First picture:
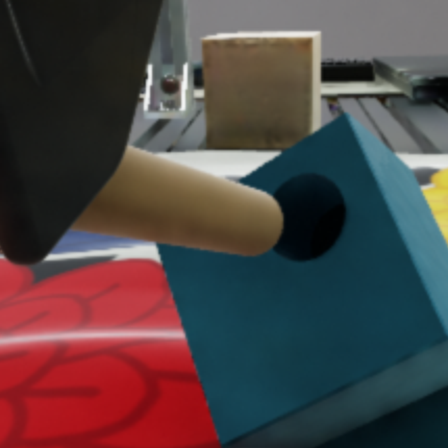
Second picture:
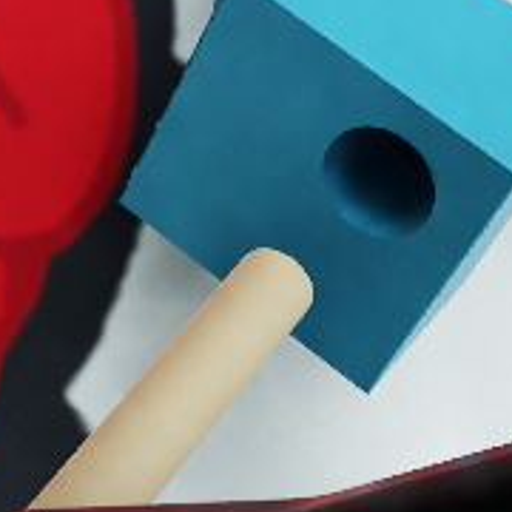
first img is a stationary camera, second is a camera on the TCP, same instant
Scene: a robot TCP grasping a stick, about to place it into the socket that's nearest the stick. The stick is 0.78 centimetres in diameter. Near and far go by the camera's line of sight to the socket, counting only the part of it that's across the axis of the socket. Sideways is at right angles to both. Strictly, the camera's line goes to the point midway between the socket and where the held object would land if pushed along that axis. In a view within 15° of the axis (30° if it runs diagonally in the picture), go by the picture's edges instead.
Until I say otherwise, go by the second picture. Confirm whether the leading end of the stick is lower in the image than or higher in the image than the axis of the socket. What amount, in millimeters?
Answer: Lower, 0.1 mm

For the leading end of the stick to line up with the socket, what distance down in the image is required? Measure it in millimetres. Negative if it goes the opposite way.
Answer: -0.1

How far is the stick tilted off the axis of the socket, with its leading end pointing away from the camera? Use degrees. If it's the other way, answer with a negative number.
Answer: -11

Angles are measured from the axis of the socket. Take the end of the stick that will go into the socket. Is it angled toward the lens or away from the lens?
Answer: Toward the lens

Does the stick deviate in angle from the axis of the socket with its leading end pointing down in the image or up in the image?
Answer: Up

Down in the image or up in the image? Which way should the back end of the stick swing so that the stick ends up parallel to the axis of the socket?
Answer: Up

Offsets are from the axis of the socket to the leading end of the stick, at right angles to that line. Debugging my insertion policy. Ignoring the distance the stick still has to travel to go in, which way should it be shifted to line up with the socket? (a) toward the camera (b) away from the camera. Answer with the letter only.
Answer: a

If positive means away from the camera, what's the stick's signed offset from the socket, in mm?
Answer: +5.0 mm

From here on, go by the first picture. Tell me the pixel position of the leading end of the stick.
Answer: (254, 223)

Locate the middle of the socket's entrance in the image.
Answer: (303, 217)

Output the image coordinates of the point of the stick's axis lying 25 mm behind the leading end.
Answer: (147, 197)

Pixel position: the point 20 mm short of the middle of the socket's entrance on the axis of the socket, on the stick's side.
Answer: (226, 173)

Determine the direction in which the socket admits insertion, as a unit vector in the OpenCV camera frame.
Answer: [0.49, 0.19, 0.85]

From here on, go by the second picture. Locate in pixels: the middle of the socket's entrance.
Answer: (377, 182)

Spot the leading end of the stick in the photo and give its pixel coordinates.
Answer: (280, 277)

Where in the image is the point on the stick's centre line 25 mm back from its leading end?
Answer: (136, 450)

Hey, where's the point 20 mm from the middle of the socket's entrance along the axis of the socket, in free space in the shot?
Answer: (284, 272)

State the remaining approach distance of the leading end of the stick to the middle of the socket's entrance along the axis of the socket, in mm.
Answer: 15.2 mm

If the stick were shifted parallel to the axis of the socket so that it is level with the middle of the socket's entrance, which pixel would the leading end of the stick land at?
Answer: (349, 210)

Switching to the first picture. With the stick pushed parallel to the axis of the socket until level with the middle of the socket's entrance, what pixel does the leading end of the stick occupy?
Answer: (310, 250)

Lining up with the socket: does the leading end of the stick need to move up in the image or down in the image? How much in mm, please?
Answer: Up, 3.6 mm

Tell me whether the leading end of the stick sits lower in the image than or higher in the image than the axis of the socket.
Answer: Lower

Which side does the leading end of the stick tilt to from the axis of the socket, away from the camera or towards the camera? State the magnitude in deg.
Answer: Away, 11°

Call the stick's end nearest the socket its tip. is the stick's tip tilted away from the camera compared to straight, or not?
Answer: yes
